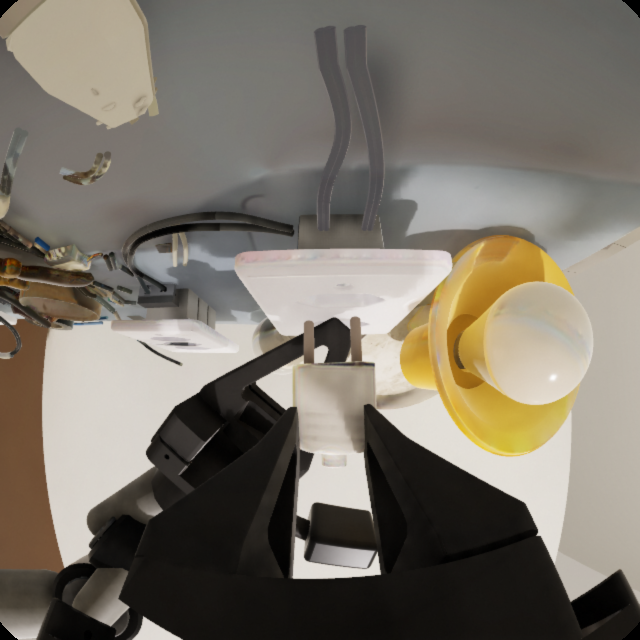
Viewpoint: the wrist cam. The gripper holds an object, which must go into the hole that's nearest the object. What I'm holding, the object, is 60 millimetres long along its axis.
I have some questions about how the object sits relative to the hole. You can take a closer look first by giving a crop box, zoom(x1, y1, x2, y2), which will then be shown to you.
zoom(190, 250, 490, 550)
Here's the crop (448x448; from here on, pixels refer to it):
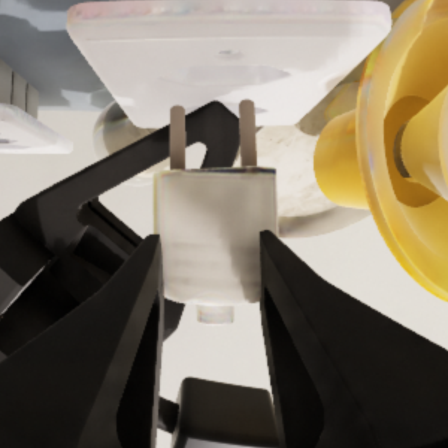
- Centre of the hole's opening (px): (226,76)
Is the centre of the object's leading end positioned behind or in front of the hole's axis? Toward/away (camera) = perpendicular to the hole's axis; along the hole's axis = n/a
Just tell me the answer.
In front
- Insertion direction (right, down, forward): [-0.01, -0.97, 0.23]
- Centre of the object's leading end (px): (211,102)
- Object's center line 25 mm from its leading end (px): (213,193)
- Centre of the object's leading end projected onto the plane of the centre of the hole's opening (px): (210,73)
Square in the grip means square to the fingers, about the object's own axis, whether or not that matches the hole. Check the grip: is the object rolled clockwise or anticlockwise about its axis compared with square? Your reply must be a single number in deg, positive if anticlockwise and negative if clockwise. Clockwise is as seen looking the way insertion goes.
16
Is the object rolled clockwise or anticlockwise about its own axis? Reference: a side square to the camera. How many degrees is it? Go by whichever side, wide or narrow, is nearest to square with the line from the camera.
Anticlockwise, 14°
